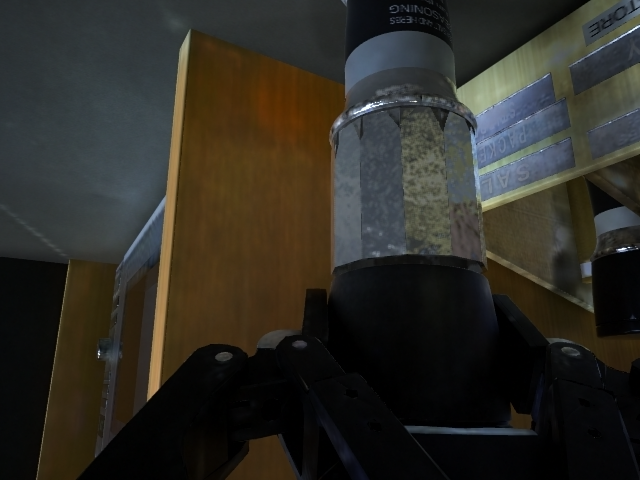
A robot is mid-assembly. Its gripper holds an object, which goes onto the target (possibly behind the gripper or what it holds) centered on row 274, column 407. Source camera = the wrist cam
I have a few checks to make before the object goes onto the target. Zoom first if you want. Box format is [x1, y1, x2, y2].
[240, 180, 520, 460]
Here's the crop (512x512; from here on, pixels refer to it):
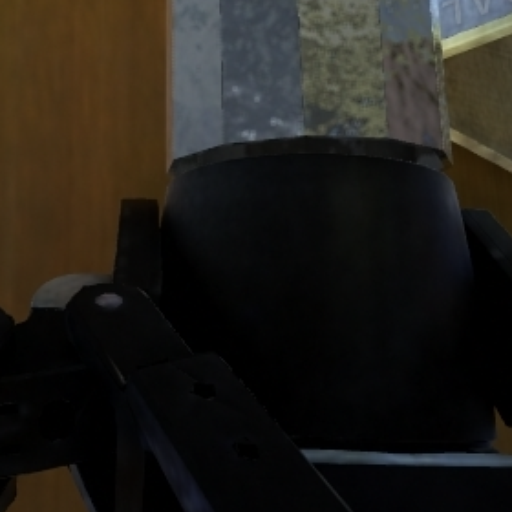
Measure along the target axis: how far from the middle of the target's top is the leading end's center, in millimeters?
1.9 mm
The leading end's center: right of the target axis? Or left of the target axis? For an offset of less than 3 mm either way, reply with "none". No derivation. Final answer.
none
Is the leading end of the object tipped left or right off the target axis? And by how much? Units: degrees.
right, 1 deg
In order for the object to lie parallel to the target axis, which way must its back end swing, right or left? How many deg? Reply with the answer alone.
right, 1 deg
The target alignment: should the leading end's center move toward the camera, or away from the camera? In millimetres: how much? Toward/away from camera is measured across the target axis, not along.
toward, 4.4 mm
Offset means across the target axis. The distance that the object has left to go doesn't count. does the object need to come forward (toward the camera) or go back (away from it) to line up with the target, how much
forward, 4.4 mm
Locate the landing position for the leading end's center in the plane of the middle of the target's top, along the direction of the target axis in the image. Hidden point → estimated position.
(305, 177)
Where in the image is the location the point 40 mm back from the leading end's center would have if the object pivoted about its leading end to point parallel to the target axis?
(319, 419)
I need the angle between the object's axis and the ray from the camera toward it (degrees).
77 deg
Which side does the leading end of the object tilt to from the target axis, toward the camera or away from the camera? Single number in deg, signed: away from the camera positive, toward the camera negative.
1
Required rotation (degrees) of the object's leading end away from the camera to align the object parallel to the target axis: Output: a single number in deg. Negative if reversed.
-1
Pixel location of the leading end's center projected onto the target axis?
(306, 182)
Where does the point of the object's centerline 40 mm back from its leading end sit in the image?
(313, 419)
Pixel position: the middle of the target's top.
(305, 172)
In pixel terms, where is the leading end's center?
(306, 187)
